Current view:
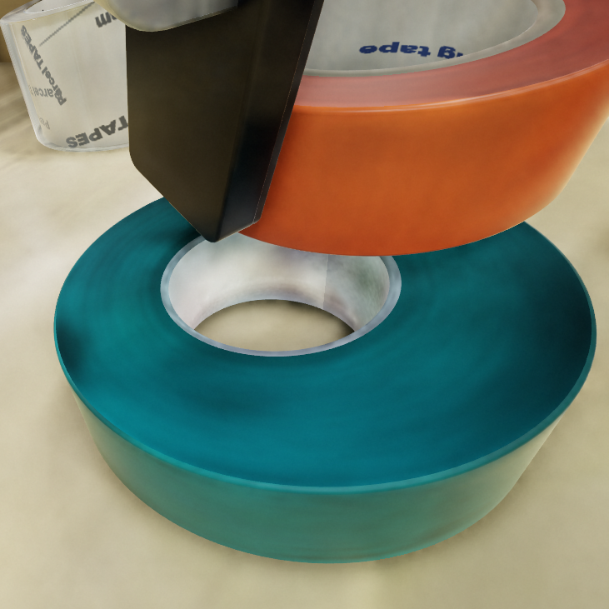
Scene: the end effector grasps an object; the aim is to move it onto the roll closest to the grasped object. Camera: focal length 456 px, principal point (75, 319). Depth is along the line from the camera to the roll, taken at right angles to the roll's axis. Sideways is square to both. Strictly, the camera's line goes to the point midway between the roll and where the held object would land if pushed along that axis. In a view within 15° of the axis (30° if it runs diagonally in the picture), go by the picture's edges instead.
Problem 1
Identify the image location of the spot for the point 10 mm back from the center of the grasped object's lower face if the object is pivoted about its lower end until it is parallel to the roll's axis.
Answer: (354, 86)
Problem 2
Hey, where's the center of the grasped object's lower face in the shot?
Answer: (347, 152)
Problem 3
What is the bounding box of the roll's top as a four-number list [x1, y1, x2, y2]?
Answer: [51, 165, 596, 487]
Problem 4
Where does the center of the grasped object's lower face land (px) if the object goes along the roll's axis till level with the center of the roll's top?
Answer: (340, 212)
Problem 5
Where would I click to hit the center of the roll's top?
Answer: (269, 274)
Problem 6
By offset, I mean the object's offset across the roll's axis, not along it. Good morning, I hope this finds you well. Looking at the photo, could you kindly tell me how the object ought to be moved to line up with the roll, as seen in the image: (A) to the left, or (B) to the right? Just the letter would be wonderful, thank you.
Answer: A
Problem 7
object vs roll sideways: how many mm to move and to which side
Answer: 10 mm, left
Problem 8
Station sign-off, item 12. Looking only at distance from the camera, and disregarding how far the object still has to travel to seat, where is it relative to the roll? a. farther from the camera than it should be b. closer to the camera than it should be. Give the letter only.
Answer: a
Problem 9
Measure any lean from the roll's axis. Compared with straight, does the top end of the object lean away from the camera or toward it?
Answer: toward
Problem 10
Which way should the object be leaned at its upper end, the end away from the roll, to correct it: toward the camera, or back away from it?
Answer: Back away from it
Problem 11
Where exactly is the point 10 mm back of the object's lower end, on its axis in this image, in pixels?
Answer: (361, 87)
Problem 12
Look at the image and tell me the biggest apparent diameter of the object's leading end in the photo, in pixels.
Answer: 391
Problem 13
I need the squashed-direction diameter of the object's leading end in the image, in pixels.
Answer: 175
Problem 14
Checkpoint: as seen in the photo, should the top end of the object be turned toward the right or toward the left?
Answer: left
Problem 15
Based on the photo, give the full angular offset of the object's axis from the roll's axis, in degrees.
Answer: 6
